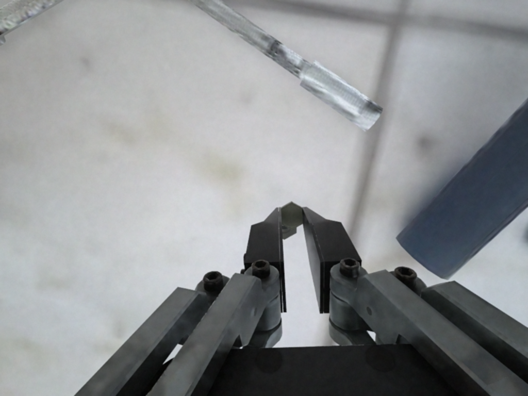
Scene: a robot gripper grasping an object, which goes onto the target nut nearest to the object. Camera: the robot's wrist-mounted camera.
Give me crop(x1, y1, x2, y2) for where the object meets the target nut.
crop(240, 170, 340, 270)
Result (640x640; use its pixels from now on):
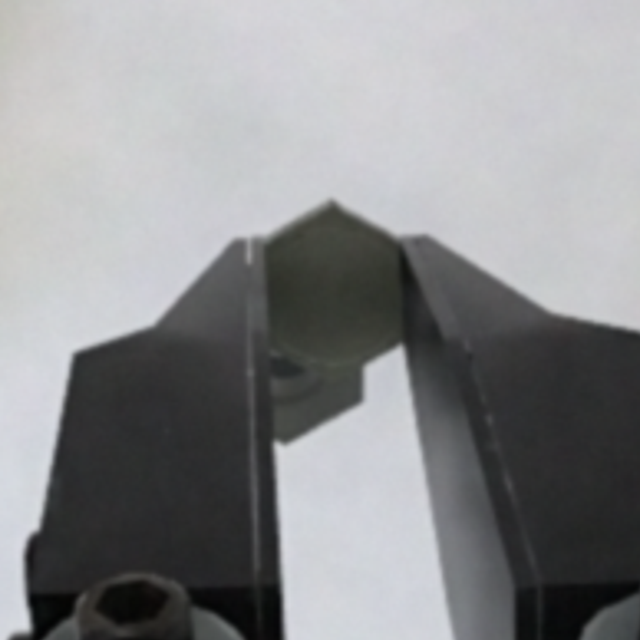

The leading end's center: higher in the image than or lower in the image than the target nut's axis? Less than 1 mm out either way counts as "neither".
Higher

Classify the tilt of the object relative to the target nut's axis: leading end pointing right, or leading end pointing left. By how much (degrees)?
0°
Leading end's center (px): (329, 284)
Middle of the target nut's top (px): (284, 359)
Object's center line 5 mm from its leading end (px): (333, 297)
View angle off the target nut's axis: 15°
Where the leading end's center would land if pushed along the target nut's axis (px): (328, 277)
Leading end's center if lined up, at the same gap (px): (285, 369)
